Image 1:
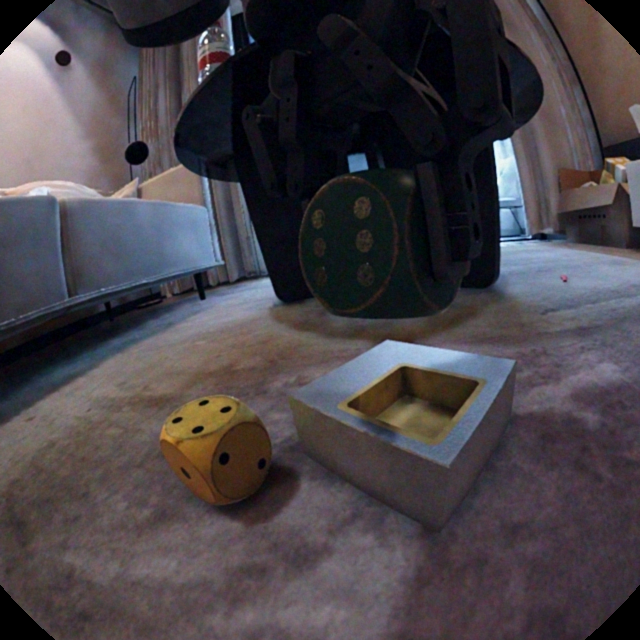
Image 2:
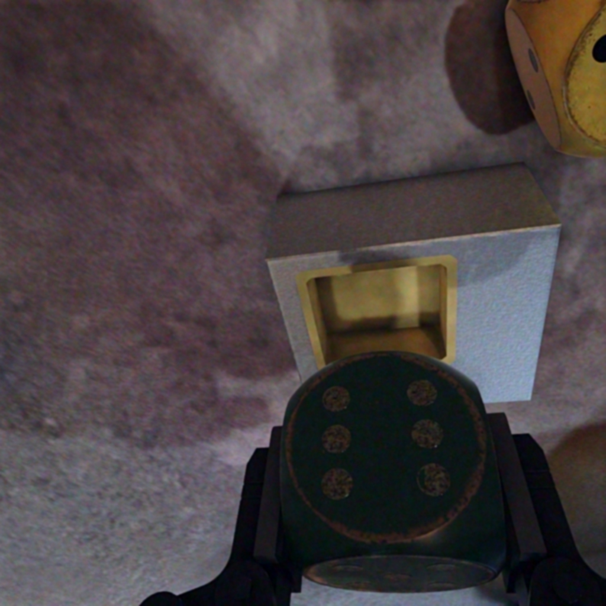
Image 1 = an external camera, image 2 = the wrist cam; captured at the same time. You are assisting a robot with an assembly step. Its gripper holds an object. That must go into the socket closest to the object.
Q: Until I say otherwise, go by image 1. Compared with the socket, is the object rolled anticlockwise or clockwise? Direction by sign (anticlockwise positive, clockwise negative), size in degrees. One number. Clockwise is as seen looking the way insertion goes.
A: 1.1
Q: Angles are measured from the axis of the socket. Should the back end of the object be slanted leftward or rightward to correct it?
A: It should be slanted leftward.
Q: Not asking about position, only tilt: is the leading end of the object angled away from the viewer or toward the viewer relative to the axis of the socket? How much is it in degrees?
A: toward, 7.7 degrees
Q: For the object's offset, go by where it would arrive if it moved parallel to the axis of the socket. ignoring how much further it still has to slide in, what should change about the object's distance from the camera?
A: make it farther
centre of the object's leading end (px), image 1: [386, 310]
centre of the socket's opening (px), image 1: [415, 394]
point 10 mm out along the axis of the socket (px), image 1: [414, 377]
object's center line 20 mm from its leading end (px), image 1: [385, 260]
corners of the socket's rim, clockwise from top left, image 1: [343, 405], [402, 364], [481, 381], [434, 440]
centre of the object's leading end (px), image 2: [383, 392]
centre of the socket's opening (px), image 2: [380, 321]
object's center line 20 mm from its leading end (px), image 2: [388, 456]
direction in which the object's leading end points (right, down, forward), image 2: [0.03, -0.78, 0.62]
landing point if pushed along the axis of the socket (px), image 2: [375, 288]
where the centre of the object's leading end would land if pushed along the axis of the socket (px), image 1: [396, 412]
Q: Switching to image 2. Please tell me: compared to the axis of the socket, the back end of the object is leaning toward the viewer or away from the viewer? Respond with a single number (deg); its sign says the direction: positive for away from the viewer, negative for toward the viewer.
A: 9.8
